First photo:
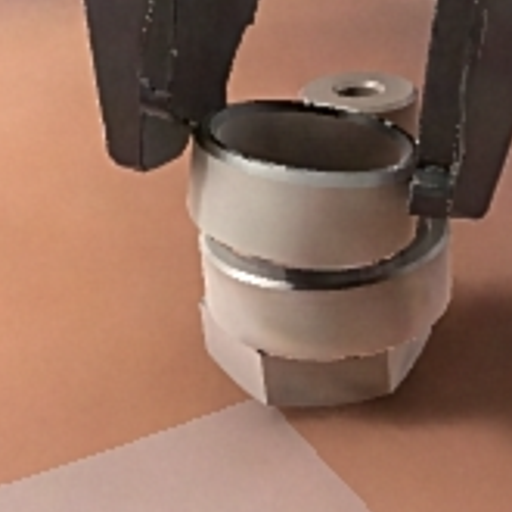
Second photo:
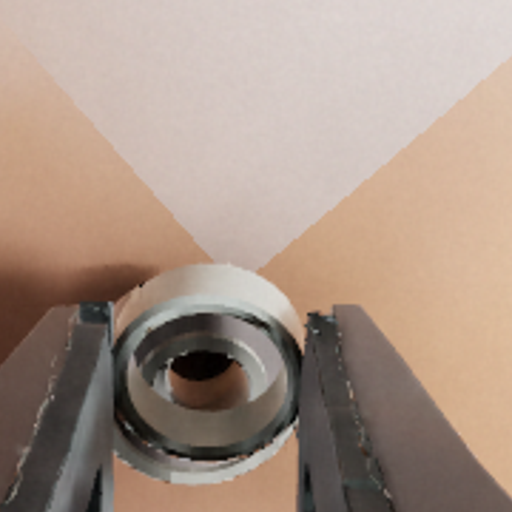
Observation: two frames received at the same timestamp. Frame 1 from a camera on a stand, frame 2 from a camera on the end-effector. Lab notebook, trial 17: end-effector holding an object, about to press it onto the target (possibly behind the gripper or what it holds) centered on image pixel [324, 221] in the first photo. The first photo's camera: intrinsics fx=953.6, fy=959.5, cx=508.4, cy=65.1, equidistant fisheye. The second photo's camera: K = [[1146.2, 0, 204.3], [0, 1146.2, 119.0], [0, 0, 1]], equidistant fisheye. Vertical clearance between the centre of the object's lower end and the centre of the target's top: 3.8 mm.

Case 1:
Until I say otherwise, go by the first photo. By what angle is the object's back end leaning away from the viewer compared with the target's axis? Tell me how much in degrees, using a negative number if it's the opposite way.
2
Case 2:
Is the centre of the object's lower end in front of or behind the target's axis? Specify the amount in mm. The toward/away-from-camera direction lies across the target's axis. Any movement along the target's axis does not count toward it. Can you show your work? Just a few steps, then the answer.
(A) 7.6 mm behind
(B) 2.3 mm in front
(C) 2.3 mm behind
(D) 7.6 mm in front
The first photo: leading end at [301, 220], target at [324, 221]
The second photo: leading end at [209, 345], target at [201, 397]
Let g be the gap along the axis, d the offset away from the first photo's camera, and s the offset to the right in the first photo
s ≈ -1.8 mm
In the first photo it looks 0.2 mm out along the axis: 0.9 g + 0.43 d + 0.01 s = 0.2
In the second photo it looks -4.5 mm out along the axis: 0.51 g + 0.86 d - 0.02 s = -4.5
Solving: g = 3.9 mm, d = -7.6 mm
Answer: D
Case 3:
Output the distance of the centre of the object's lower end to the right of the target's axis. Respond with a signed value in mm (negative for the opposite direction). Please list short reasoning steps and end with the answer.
Leading end at [301, 220], target at [324, 221]
Gap along the axis ≈ 3.8 mm
Pushed straight on, it lands at [305, 264]
Its miss has a component of 22.5 px to the left
Scale that way ≈ 12.17 px/mm
Offset = 22.5 / 12.17 = 1.8 mm
Answer: -1.8
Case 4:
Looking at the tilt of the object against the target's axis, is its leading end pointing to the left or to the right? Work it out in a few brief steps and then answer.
Leading end at [301, 220]
10 mm back along its center line: [315, 95]
If it were straight, that would be at [291, 95]
The difference has a component of 24.6 px to the right
At about 13.6 px/mm, that's 24.6 / 13.6 = 1.8 mm
Its back end leans asin(1.8 / 10) = 10° that way, so its leading end points to the left
Answer: Left
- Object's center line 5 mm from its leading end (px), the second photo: [207, 373]
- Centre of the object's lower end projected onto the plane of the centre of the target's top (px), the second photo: [203, 327]
